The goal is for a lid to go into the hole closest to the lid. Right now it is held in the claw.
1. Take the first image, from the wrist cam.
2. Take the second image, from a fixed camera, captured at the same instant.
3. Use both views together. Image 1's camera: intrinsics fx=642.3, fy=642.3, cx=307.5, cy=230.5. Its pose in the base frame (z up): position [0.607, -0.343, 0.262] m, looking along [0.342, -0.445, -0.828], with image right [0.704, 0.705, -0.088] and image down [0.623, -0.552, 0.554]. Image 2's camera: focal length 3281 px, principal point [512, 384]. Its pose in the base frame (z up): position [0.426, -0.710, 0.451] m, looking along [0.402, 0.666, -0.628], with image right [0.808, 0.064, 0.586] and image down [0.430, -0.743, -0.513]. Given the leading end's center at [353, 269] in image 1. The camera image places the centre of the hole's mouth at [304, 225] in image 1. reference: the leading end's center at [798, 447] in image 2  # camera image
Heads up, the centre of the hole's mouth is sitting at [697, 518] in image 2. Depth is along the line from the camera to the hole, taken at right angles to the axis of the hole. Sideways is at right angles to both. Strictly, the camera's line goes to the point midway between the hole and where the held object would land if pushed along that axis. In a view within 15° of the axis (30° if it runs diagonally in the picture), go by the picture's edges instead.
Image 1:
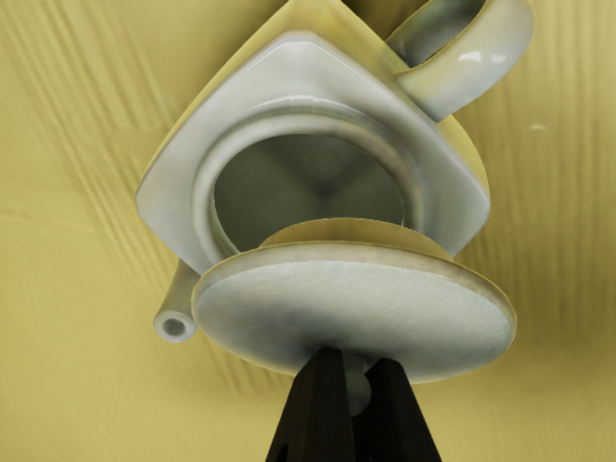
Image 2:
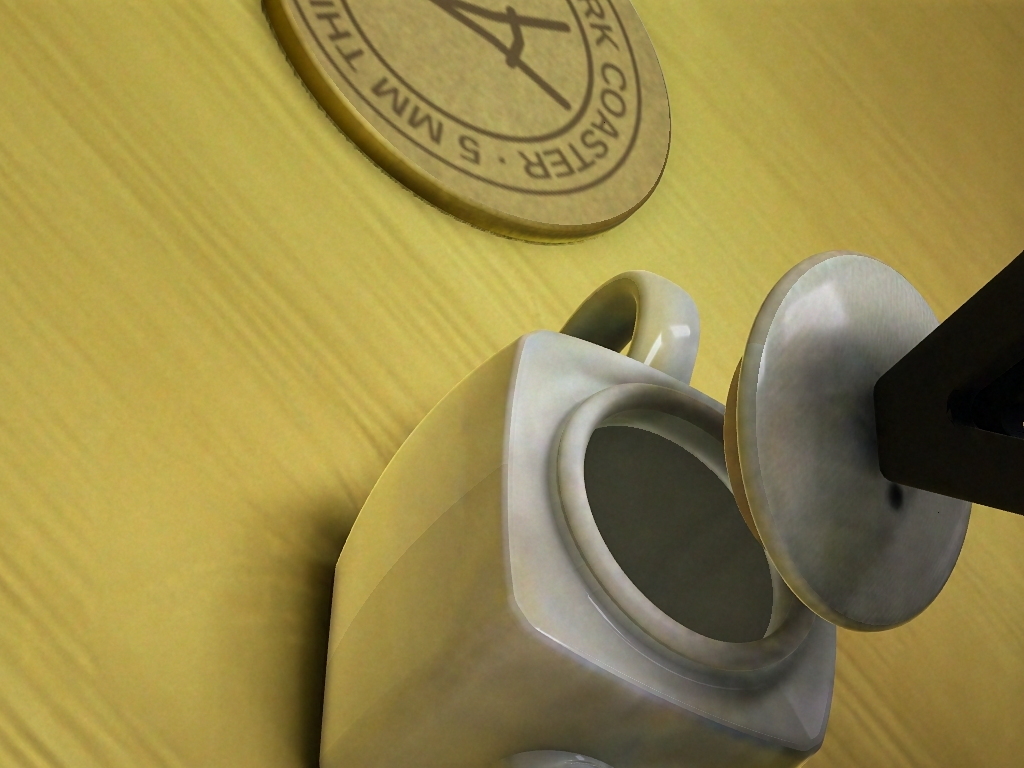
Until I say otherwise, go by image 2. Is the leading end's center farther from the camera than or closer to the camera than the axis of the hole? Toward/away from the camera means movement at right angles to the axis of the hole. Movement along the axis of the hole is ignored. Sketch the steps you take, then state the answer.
Image 2: leading end at [798, 447], hole at [697, 518]
Image 1: leading end at [353, 269], hole at [304, 225]
Let g be the gap along the axis, d the offset away from image 2's camera, and s the offset downward in image 2
s ≈ 1.0 mm
In image 2 it looks 18.1 mm out along the axis: 0.79 g + 0.61 d = 18.1
In image 1 it looks 10.3 mm across the axis (right is positive): 0.96 d + 0.29 s = 10.3
Solving: g = 14.9 mm, d = 10.4 mm
Final answer: farther
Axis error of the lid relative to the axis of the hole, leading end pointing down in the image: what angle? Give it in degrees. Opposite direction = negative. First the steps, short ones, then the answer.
Leading end at [798, 447]
10 mm back along its center line: [853, 441]
If it were straight, that would be at [842, 413]
The difference has a component of 29.0 px down in the image
At about 6.93 px/mm, that's 29.0 / 6.93 = 4.2 mm
Its rear end leans asin(4.2 / 10) = 25° that way, so its leading end points up in the image
Final answer: -25
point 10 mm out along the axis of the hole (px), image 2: [740, 484]
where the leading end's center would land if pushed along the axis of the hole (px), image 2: [735, 497]
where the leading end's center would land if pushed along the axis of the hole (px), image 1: [355, 225]
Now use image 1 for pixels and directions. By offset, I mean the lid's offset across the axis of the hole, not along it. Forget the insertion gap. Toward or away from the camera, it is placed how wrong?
Too much toward the camera
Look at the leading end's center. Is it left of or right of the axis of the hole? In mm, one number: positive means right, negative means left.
10.4
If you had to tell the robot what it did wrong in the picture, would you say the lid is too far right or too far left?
I'd say it's too far right.
